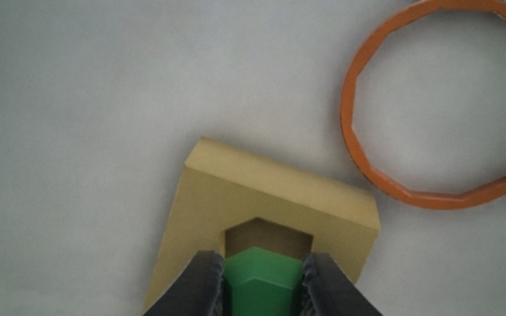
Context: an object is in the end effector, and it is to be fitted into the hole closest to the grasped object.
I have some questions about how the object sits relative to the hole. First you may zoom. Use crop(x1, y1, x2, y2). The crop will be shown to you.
crop(170, 126, 360, 316)
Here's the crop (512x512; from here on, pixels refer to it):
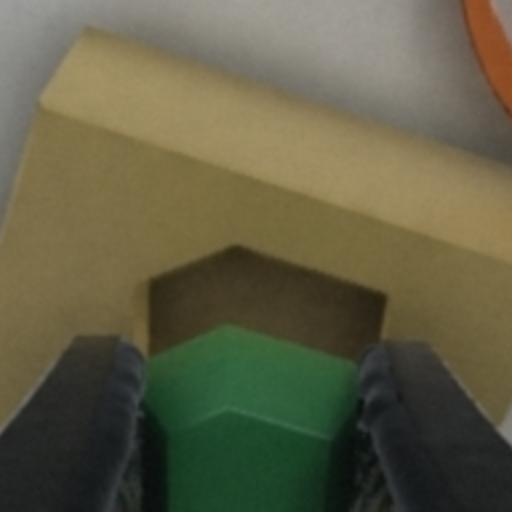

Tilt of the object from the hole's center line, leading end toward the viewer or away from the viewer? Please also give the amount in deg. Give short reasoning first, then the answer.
If it were straight, the object would be seen about 32° from end-on
It's seen about 22° from end-on
Its back end leans 32 - 22 = 10° toward the viewer, so its leading end points away from the viewer
=> Away, 10°

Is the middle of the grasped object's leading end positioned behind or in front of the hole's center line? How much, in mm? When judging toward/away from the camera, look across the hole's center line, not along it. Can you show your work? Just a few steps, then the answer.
Leading end at [244, 407], hole at [253, 356]
Gap along the axis ≈ 7.9 mm
Pushed straight in, it lands at [253, 359]
Its miss has a component of 2.9 px away from the viewer
Scale that way ≈ 10.13 px/mm
Offset = 2.9 / 10.13 = 0.3 mm
=> Behind, 0.3 mm

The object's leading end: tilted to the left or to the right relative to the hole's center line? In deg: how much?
Left, 4°

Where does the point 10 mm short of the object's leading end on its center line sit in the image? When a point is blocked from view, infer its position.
[244, 458]

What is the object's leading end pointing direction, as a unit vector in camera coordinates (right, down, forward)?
[0.01, -0.18, 0.98]

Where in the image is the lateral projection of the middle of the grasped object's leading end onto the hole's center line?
[244, 404]

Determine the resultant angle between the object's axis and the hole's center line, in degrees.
11°
